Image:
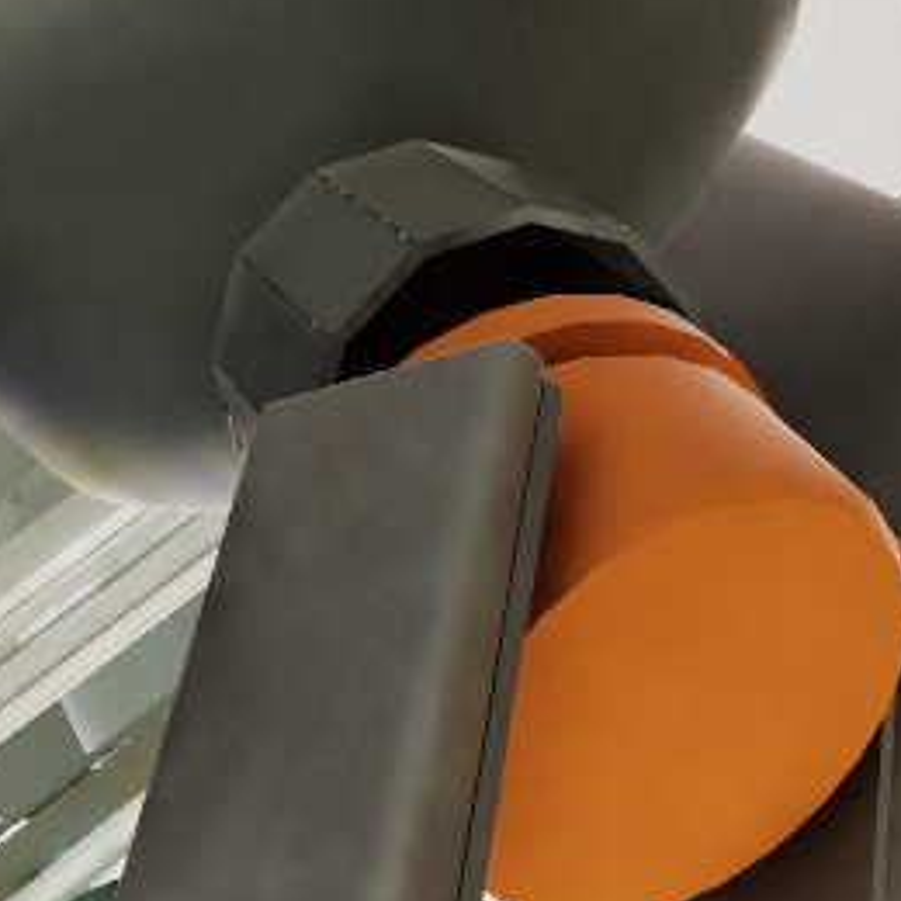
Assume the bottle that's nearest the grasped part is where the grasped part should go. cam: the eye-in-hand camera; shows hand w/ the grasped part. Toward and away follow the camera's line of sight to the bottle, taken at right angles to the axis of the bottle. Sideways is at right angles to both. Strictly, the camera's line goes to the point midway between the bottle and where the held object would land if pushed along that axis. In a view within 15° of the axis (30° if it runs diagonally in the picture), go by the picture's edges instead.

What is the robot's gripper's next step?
Swing the grasped part's rear end 6° toward the top of the picture and 6° toward the viewer, pivoting on its leading end. Shift the grasped part 6.0 mm toward the top of the picture and 4.5 mm toward the viewer. Then guide it straight on.
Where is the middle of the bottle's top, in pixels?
(521, 429)
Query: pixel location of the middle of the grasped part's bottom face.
(535, 530)
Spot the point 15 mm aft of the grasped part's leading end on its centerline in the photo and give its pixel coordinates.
(615, 626)
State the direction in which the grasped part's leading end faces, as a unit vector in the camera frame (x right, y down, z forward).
[-0.53, -0.52, 0.67]
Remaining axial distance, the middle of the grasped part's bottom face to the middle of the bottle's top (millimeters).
5.2 mm
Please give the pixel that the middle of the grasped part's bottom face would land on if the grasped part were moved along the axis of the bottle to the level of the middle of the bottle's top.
(509, 507)
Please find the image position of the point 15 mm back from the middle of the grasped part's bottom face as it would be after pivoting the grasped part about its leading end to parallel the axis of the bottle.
(616, 604)
